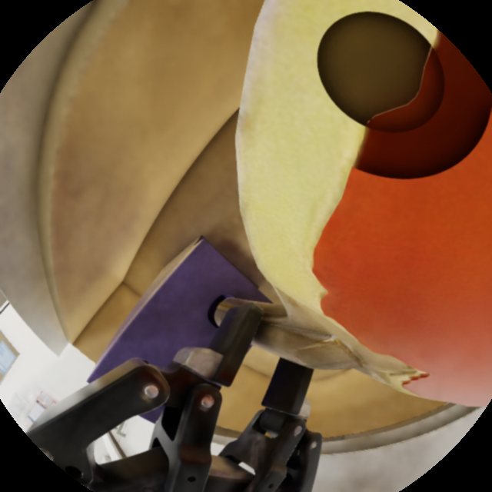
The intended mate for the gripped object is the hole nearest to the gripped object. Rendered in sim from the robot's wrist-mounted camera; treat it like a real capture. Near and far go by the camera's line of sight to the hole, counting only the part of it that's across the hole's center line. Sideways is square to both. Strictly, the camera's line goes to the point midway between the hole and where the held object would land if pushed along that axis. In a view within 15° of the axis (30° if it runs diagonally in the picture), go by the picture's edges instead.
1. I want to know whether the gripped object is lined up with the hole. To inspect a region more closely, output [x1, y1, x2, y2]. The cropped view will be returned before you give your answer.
[140, 220, 350, 430]
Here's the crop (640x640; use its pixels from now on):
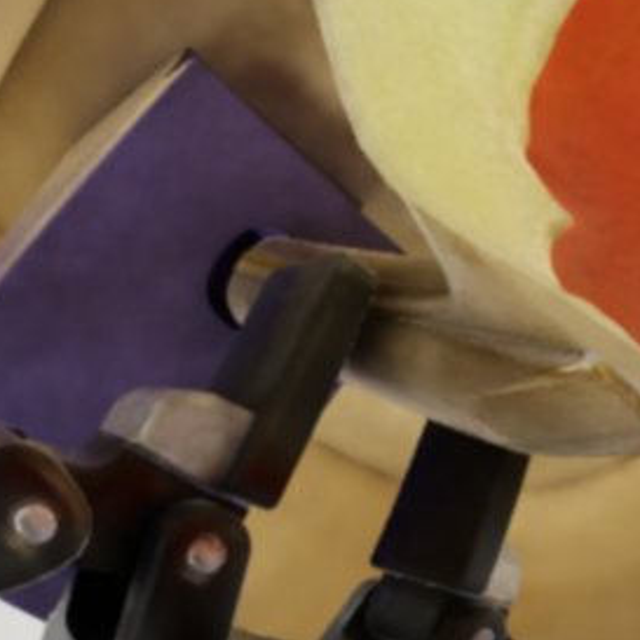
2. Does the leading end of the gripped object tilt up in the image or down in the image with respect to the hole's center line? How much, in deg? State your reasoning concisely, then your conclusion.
Leading end at [288, 299]
50 mm back along its center line: [406, 336]
If it were straight, that would be at [403, 344]
The difference has a component of 8.4 px up in the image
At about 5.58 px/mm, that's 8.4 / 5.58 = 1.5 mm
Its tail end leans asin(1.5 / 50) = 2° that way, so its leading end points down in the image
So: Down, 2°
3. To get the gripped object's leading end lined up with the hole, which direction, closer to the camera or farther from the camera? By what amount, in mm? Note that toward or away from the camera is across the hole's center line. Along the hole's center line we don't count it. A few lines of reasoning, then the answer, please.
Leading end at [288, 299], hole at [273, 293]
Gap along the axis ≈ 13.8 mm
Pushed straight in, it lands at [268, 291]
Its miss has a component of 5.8 px closer to the camera
Scale that way ≈ 3.42 px/mm
Offset = 5.8 / 3.42 = 1.7 mm
So: Farther, 1.7 mm
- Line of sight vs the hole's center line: 24°
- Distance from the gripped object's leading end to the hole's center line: 1.7 mm
